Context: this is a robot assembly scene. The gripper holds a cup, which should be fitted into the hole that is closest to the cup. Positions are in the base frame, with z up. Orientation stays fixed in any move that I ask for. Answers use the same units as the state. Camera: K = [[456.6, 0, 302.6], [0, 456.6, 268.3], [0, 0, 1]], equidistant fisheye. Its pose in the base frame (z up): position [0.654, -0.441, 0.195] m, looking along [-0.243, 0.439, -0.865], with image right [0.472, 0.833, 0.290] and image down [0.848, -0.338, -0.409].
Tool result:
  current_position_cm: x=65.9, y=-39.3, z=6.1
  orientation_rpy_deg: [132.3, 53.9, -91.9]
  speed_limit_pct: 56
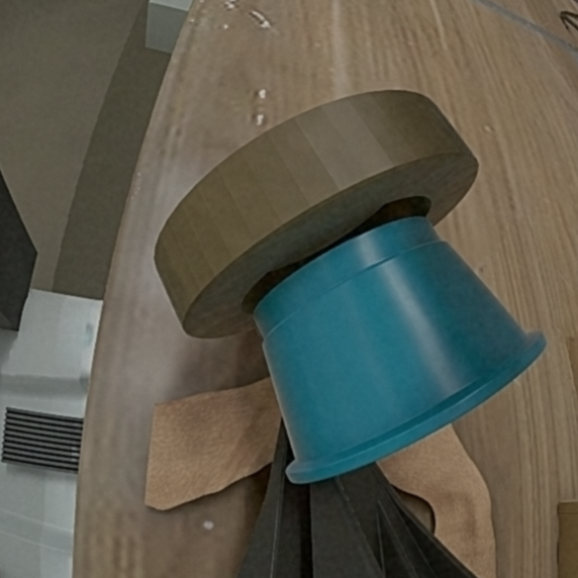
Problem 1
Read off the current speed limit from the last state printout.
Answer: 56%
